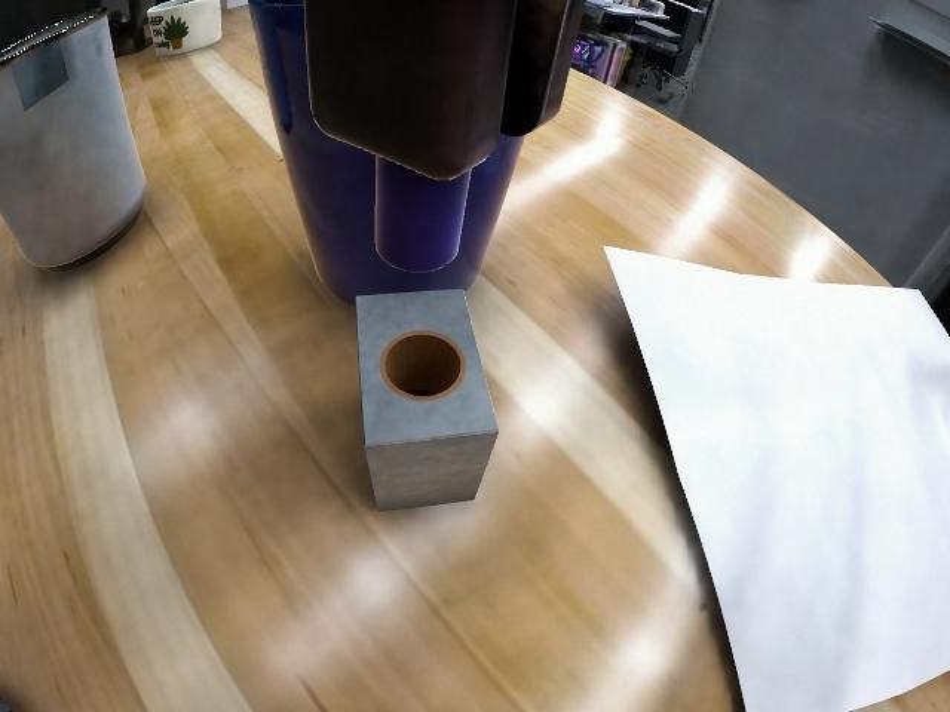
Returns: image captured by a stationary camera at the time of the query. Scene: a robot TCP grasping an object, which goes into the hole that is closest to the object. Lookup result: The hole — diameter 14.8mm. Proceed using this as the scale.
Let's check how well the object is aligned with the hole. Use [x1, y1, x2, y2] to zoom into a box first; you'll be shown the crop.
[210, 150, 550, 490]
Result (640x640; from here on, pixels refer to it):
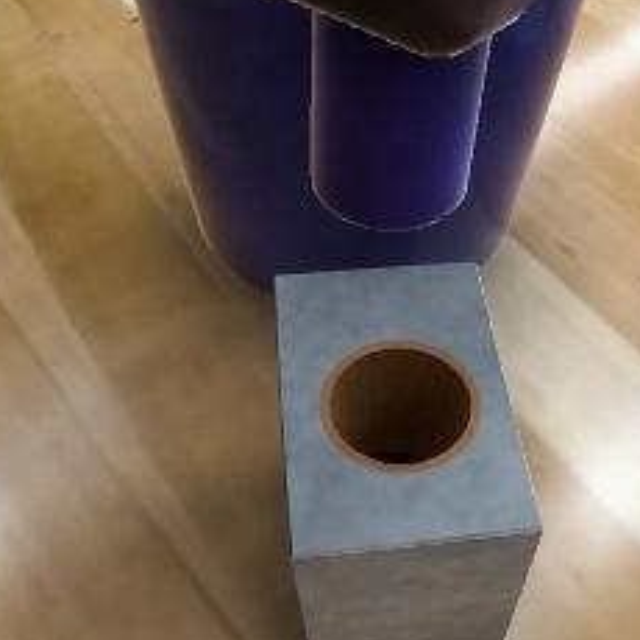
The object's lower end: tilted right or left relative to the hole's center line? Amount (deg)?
1.5 deg left
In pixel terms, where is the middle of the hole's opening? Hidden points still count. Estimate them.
[400, 403]
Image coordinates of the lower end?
[389, 182]
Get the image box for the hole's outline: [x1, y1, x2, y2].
[329, 347, 471, 464]
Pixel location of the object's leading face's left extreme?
[311, 177]
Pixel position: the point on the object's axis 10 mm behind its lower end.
[397, 75]
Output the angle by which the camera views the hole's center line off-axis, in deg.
35.9
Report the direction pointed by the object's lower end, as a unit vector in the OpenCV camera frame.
[-0.15, 0.60, 0.78]
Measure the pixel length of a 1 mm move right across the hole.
9.6
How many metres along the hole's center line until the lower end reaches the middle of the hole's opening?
0.0287 m
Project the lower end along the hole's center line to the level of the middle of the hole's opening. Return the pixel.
[382, 397]
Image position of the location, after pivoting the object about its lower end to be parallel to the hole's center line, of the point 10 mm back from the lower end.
[394, 75]
